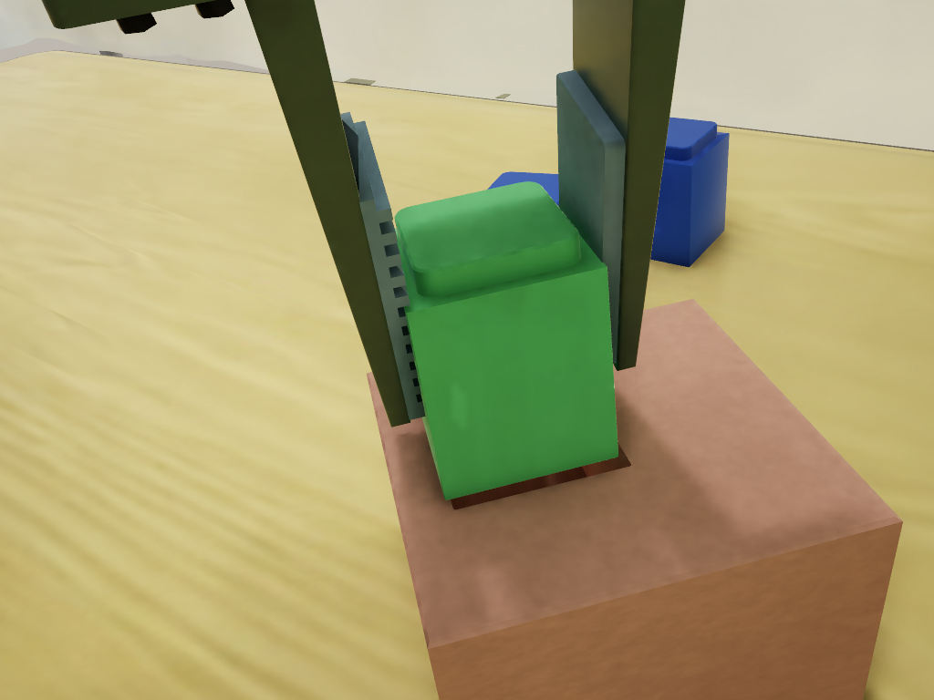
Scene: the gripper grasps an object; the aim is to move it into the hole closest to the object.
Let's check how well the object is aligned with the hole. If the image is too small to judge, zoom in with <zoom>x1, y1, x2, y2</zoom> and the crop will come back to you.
<zoom>260, 110, 700, 550</zoom>
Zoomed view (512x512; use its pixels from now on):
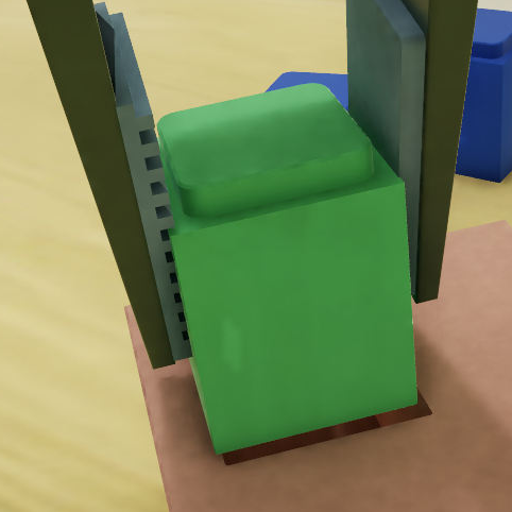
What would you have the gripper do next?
Shift the object 1.4 mm right and 0.9 mm toward the camera. Then slide it straight in.
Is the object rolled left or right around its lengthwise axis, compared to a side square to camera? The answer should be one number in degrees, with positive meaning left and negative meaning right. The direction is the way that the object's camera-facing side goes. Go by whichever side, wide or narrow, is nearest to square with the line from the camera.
-9
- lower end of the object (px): (292, 369)
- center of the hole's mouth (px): (301, 375)
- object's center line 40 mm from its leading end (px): (260, 150)
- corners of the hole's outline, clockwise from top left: (187, 341), (364, 299), (433, 414), (225, 466)
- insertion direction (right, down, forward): [0.12, 0.83, 0.55]
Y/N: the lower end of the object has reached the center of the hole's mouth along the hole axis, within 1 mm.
yes
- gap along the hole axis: 0.8 mm
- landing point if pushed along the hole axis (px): (292, 372)
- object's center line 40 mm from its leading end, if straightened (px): (266, 152)
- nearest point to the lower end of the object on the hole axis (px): (301, 371)
